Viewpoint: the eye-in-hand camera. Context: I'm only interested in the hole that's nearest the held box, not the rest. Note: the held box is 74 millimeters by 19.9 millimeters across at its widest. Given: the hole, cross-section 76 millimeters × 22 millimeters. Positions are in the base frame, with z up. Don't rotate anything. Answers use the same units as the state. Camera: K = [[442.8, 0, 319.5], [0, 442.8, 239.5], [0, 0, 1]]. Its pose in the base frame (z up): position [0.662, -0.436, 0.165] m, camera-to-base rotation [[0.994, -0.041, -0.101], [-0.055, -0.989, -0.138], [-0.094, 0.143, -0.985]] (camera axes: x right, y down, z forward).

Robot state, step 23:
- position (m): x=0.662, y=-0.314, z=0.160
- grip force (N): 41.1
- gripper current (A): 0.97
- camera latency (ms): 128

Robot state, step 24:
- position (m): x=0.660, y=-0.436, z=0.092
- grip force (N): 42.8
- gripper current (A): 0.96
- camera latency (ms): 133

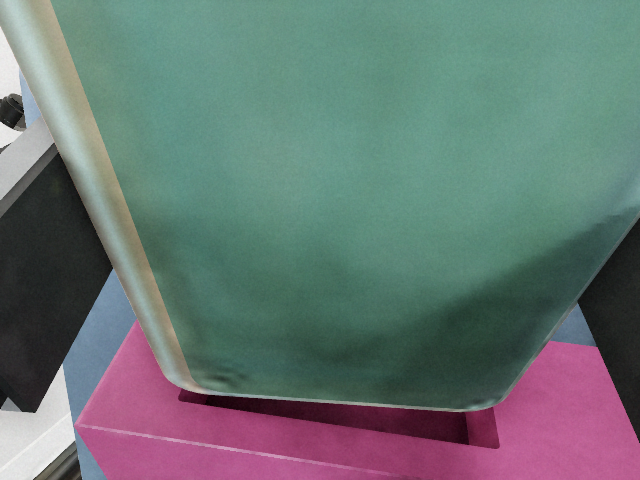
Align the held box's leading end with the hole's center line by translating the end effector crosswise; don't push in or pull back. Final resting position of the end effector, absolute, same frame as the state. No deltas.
x=0.662, y=-0.437, z=0.092
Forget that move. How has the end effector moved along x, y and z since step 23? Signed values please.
x=-0.002, y=-0.122, z=-0.068
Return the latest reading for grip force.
42.8 N
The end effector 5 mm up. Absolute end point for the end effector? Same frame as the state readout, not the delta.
x=0.660, y=-0.436, z=0.097
